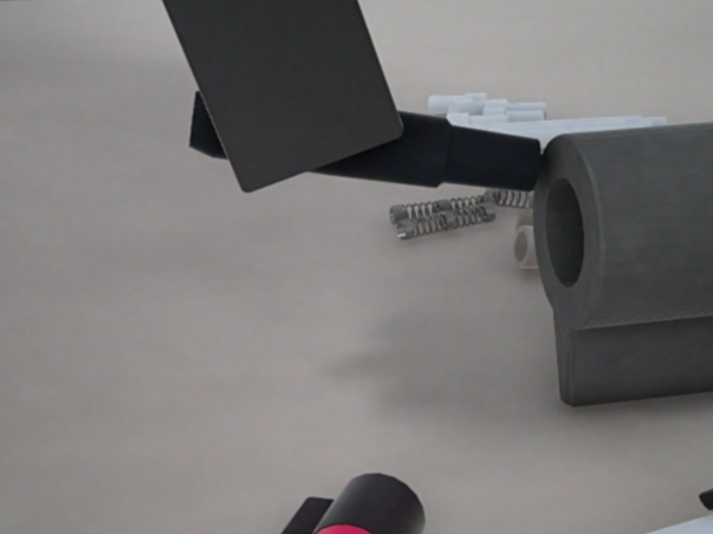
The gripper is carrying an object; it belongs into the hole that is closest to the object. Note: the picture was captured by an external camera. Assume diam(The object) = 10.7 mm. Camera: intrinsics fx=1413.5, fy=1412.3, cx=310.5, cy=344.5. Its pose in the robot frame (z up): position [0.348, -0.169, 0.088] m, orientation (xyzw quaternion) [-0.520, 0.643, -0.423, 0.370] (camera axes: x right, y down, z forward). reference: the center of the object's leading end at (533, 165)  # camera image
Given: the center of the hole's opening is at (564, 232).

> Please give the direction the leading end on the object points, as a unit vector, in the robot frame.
[-0.12, -0.97, -0.19]

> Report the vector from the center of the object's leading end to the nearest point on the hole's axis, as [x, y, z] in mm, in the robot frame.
[-7.8, 0.0, -8.2]

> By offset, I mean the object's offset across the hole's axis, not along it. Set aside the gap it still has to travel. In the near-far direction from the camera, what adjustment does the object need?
Move it nearer the camera.

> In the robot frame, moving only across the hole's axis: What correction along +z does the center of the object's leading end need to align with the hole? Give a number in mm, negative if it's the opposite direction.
-8.2

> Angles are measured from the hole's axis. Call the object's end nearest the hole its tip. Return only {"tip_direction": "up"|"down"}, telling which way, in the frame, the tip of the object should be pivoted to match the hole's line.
{"tip_direction": "up"}

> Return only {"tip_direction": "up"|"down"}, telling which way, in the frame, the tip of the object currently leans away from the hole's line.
{"tip_direction": "down"}

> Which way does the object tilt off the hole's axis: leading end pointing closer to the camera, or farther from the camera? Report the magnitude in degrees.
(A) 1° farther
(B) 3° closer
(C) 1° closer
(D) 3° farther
B
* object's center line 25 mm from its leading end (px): (366, 142)
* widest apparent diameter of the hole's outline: 110 px
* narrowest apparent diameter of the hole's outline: 37 px
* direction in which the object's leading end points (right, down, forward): [0.99, 0.12, 0.11]
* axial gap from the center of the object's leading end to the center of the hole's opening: 2.2 mm
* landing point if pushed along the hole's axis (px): (547, 164)
